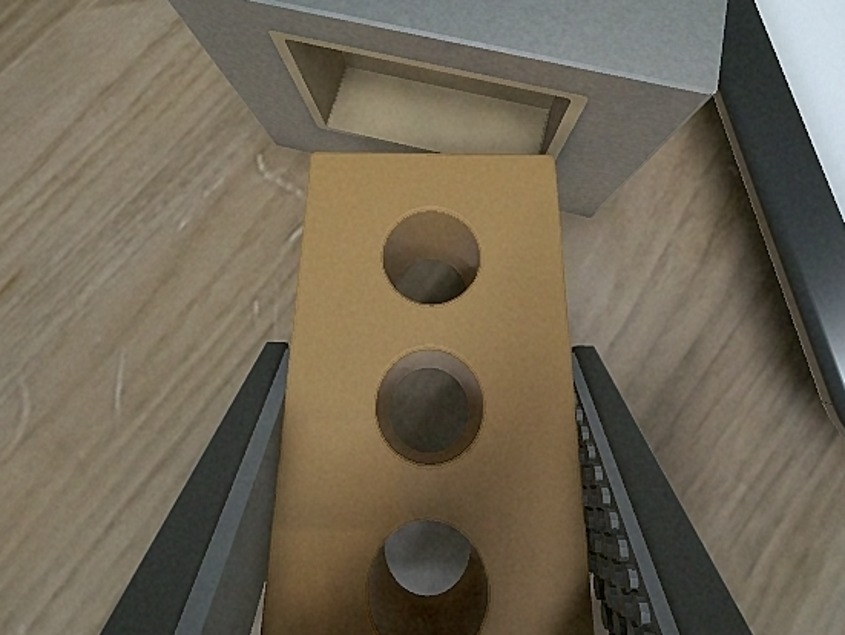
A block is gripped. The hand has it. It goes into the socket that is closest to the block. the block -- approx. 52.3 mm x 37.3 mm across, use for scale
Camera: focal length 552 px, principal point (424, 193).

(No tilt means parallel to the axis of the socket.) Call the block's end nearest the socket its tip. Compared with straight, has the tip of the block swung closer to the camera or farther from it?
farther
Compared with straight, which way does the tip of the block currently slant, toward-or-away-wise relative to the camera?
Away from the camera
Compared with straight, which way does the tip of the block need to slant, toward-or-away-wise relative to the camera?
Toward the camera
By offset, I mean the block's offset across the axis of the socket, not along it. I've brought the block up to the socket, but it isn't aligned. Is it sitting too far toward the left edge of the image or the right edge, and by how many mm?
The right edge, 5 mm
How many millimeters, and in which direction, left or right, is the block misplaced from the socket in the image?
5 mm, right
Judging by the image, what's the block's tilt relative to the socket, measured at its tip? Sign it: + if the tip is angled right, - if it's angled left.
-13°
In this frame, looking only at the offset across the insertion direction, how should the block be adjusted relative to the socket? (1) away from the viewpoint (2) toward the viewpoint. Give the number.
2
